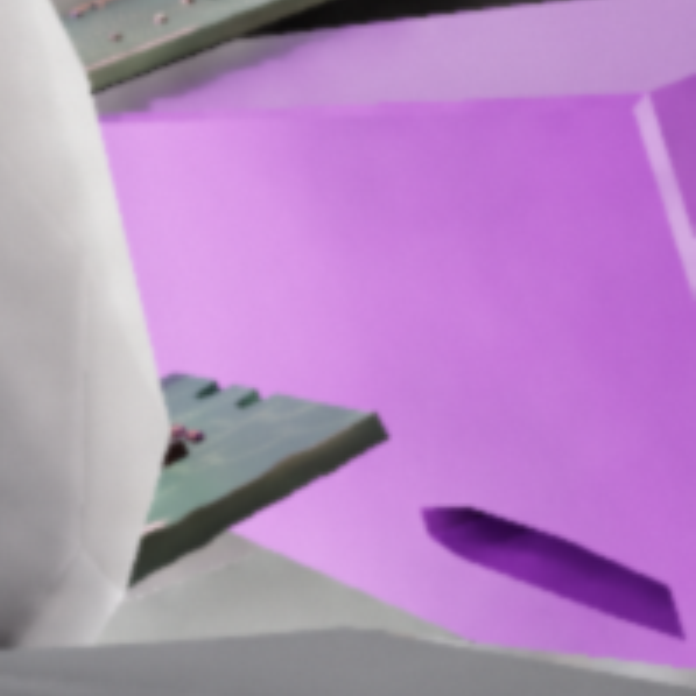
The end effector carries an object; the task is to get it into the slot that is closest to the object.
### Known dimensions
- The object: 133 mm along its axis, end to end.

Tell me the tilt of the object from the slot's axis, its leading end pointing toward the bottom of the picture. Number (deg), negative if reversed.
-9

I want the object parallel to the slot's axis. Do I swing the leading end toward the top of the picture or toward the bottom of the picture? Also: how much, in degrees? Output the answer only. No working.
9° down

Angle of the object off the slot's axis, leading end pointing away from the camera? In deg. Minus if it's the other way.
0

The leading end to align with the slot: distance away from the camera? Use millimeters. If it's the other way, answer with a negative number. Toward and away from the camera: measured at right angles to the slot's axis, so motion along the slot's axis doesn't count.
3.5

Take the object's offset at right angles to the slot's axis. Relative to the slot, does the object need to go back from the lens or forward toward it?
Back from the lens, 3.5 mm.

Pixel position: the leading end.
(270, 399)

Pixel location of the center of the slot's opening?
(535, 557)

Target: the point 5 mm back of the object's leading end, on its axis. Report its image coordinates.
(198, 440)

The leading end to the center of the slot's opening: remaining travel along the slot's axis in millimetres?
11.9 mm

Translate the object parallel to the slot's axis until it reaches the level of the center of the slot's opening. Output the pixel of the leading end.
(456, 329)
